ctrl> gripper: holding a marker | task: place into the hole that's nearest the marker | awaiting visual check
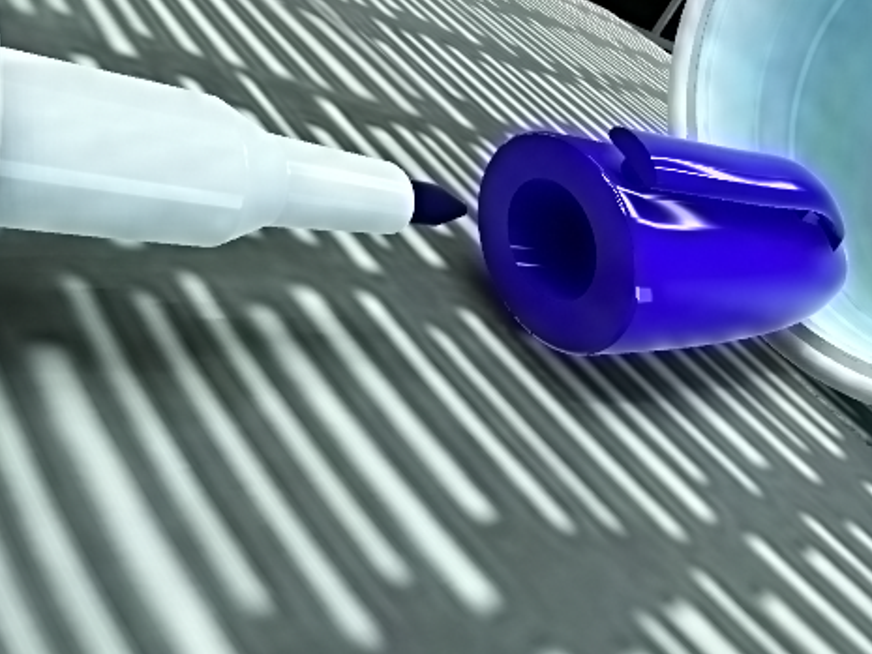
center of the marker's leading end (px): (466, 209)
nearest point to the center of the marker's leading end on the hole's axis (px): (438, 230)
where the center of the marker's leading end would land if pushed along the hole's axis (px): (579, 221)
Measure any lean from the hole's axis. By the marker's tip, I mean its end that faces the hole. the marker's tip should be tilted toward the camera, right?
yes
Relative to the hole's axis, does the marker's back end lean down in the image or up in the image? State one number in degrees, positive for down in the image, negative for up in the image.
-1.4
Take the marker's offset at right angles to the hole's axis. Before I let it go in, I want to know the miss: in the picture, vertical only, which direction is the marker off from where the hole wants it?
Up
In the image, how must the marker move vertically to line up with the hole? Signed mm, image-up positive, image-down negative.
-2 mm
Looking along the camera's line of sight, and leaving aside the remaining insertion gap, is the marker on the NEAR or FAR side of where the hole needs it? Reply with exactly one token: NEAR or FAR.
NEAR
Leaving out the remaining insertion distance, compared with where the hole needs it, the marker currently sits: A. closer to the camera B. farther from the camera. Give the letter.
A
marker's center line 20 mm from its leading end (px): (239, 175)
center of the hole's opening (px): (551, 239)
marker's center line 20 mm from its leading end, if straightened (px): (233, 182)
